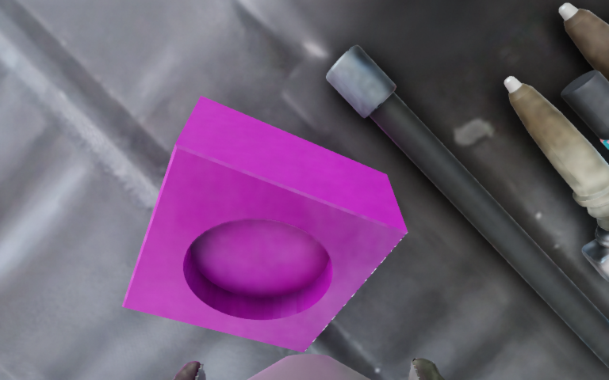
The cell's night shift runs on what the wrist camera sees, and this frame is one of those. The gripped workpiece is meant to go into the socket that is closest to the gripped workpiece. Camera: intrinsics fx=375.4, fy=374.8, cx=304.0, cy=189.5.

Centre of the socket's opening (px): (258, 275)
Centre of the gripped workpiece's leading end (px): (307, 357)
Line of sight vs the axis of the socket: 49°
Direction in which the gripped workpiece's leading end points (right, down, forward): [-0.01, -0.85, 0.52]
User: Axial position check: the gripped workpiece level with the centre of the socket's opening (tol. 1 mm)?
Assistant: No
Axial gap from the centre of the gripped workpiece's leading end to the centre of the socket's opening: 24.7 mm
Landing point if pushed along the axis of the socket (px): (305, 279)
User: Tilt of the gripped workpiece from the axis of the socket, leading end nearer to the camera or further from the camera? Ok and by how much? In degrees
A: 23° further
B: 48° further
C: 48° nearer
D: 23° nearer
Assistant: D
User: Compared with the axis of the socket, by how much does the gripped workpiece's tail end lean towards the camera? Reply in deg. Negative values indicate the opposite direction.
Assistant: -23
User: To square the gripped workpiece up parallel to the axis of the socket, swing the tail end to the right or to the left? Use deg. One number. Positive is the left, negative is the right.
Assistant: 1
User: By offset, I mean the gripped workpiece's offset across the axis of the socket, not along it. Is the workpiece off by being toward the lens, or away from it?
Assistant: Away from the lens, 1.6 mm.
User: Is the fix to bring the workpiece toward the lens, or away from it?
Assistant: Toward the lens, 1.6 mm.
